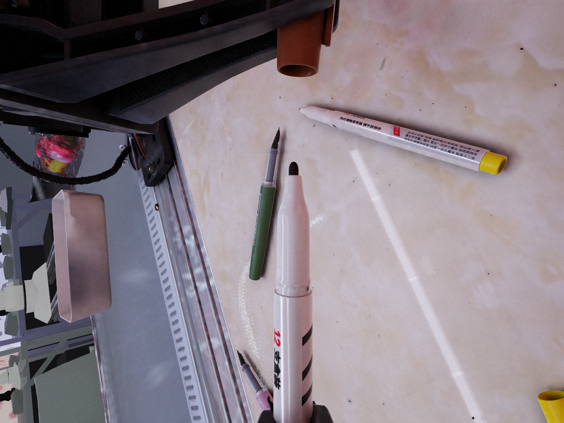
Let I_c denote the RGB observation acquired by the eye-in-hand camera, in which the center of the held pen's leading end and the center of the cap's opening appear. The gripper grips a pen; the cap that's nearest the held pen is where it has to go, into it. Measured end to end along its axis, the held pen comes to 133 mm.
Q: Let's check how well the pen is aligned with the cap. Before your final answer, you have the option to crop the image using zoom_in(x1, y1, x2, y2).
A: zoom_in(130, 0, 480, 350)
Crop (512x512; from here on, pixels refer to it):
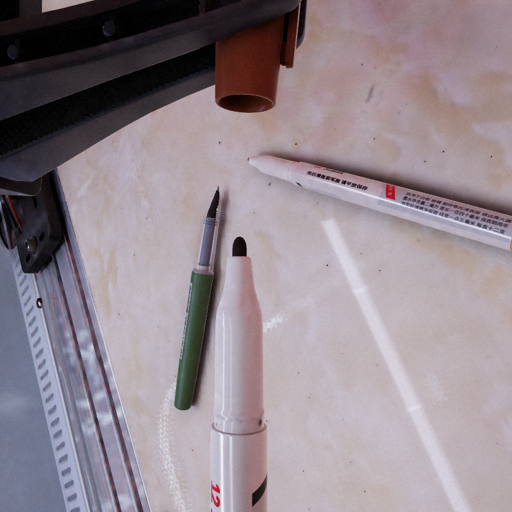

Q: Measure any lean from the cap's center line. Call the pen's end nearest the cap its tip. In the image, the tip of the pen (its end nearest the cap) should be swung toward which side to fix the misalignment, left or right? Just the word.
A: right

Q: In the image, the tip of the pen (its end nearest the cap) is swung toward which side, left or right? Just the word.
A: left

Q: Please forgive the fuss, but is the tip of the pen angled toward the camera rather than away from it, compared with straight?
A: No

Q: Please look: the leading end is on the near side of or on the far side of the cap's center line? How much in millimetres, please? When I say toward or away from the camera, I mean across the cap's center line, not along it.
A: 5.3 mm to the near side

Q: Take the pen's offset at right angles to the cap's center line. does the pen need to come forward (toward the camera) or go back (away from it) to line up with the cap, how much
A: back, 5.3 mm
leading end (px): [239, 236]
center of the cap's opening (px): [245, 103]
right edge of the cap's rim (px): [272, 105]
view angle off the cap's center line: 73°
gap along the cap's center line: 23.3 mm
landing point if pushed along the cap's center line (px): [247, 93]
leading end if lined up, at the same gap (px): [237, 237]
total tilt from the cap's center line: 4°
